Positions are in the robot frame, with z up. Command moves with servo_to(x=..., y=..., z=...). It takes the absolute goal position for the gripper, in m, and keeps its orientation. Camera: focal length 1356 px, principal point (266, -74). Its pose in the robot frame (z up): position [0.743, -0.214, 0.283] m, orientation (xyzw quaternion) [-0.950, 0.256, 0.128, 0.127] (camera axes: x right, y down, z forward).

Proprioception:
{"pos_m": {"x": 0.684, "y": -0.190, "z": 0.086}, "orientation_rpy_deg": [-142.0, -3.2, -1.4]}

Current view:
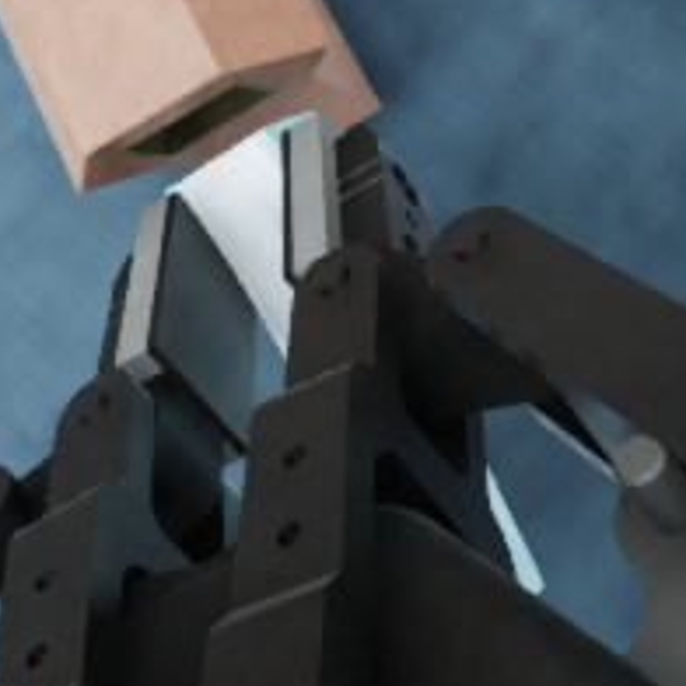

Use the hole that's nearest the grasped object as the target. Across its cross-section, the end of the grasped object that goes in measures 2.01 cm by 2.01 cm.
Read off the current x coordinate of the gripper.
0.684 m

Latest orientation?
[-142.0, -3.2, -1.4]
